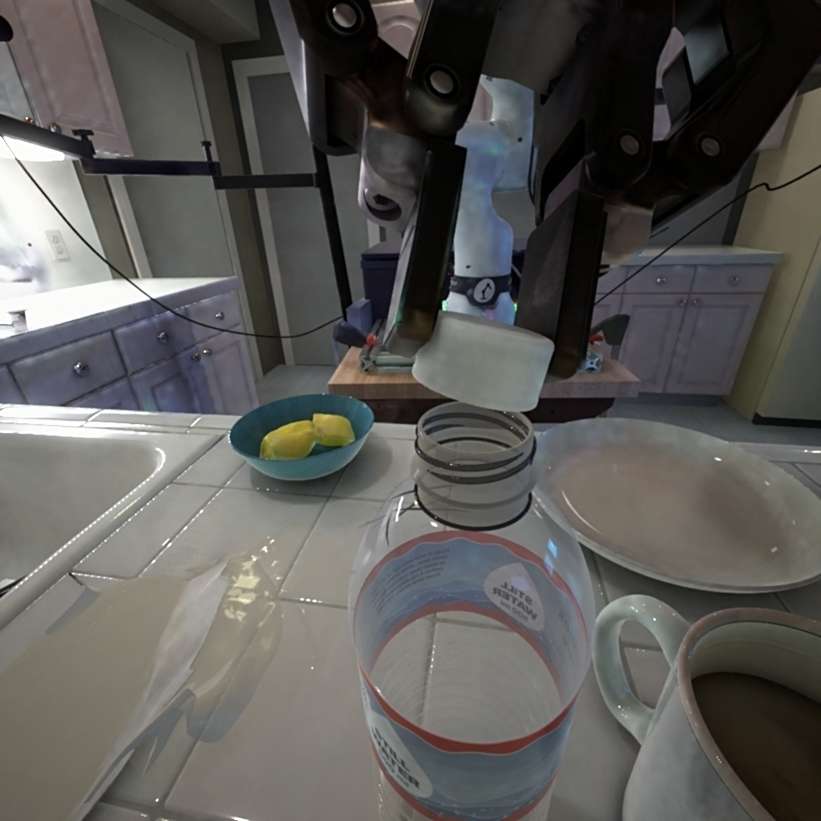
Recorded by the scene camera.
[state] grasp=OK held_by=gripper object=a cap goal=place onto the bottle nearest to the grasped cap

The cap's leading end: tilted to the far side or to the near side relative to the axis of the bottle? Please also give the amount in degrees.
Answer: near side, 8.2 degrees

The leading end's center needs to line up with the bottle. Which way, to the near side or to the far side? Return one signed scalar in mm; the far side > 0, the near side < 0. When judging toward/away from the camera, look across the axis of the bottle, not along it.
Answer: -1.7

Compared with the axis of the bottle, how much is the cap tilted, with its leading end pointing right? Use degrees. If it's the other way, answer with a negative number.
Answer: -13.4

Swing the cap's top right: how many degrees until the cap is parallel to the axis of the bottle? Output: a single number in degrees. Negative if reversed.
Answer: -13.4
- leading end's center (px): (473, 386)
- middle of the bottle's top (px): (474, 423)
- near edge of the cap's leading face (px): (474, 406)
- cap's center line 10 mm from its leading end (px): (487, 339)
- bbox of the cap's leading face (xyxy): [411, 366, 535, 412]
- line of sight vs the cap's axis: 75.8 degrees
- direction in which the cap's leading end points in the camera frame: [-0.22, 0.91, 0.34]
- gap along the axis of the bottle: 7.6 mm
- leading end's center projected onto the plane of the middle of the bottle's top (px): (471, 419)
